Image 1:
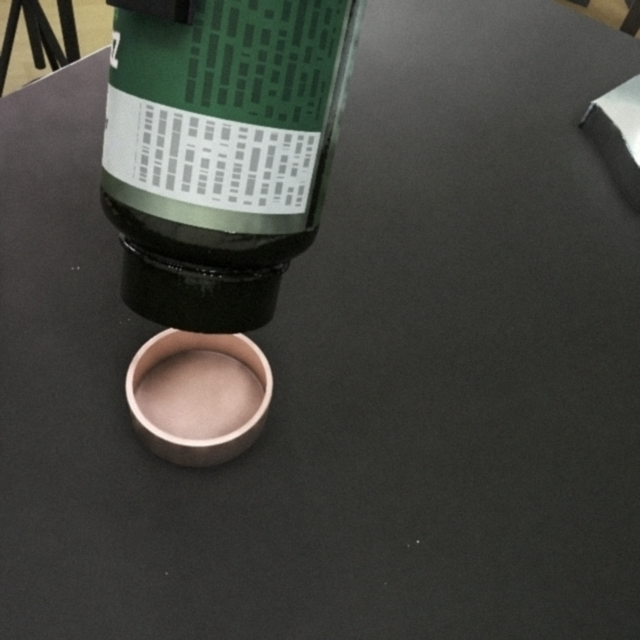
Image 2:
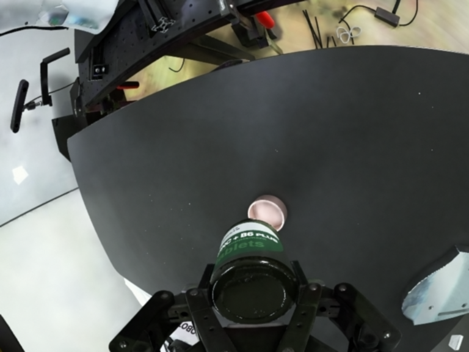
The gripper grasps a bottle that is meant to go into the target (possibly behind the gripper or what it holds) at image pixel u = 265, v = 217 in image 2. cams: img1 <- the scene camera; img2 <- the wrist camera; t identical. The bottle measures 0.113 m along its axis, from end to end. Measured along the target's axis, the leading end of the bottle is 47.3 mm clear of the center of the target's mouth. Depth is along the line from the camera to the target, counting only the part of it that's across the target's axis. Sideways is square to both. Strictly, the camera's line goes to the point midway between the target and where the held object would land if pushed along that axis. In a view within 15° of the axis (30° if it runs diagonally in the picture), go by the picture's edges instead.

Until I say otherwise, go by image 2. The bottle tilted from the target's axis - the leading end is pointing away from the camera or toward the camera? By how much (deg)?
25° away
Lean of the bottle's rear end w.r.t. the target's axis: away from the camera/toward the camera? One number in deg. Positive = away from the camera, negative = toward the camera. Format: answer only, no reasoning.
-25
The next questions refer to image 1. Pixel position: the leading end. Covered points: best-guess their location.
[199, 300]
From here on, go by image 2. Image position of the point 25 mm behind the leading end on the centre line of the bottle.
[251, 245]
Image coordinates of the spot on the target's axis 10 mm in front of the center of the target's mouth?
[262, 221]
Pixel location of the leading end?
[251, 236]
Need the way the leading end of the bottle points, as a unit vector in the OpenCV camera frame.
[0.06, -0.10, 0.99]
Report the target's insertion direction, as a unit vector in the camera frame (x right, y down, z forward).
[0.47, -0.33, 0.82]
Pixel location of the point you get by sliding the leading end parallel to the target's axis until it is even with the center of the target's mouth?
[265, 217]
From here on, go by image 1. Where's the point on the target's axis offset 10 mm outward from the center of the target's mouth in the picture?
[200, 365]
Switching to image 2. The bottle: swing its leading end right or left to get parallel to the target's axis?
right
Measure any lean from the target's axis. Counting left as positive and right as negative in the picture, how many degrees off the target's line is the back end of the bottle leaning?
-14°
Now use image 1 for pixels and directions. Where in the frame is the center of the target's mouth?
[200, 380]
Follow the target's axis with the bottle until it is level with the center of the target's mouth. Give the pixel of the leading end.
[199, 381]
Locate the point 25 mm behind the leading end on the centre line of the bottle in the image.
[210, 224]
